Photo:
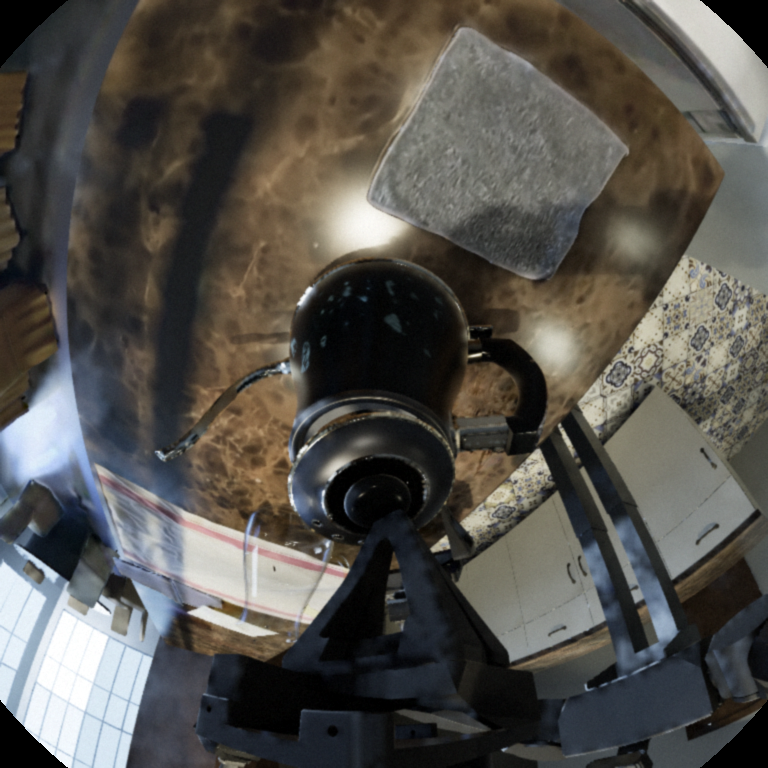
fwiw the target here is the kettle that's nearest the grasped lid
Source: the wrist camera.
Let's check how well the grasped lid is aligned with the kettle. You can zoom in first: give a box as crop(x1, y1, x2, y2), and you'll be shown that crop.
crop(240, 280, 520, 560)
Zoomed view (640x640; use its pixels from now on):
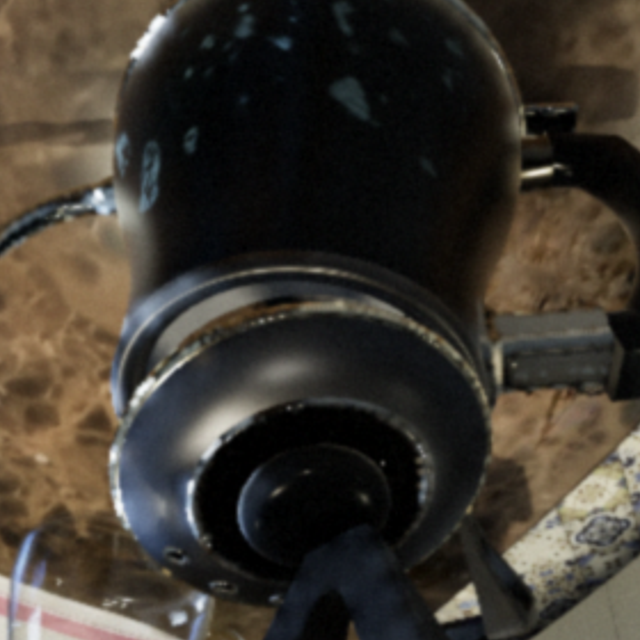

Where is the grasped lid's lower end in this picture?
(296, 436)

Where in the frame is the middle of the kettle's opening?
(297, 418)

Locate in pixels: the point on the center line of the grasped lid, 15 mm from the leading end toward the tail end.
(307, 479)

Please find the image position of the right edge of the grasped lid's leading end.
(448, 428)

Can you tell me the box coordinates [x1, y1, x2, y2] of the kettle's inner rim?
[123, 277, 472, 521]

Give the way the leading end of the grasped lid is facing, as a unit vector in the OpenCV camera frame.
[-0.18, -0.38, 0.91]

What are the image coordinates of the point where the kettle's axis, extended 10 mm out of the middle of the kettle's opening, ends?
(294, 449)

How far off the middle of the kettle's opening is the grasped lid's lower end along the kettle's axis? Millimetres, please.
14 mm

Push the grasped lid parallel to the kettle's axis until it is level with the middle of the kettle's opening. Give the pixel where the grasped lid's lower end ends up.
(300, 390)

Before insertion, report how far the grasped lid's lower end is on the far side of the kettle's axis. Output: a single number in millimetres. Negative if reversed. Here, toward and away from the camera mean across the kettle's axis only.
-10

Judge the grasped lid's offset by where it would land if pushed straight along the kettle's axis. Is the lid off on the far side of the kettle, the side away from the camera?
No

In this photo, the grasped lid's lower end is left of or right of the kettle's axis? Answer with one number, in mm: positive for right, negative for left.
0

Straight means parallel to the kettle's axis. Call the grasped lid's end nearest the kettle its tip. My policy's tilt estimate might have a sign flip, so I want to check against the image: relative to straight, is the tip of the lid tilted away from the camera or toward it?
The tip is tilted away from the camera.

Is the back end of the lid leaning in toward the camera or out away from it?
toward
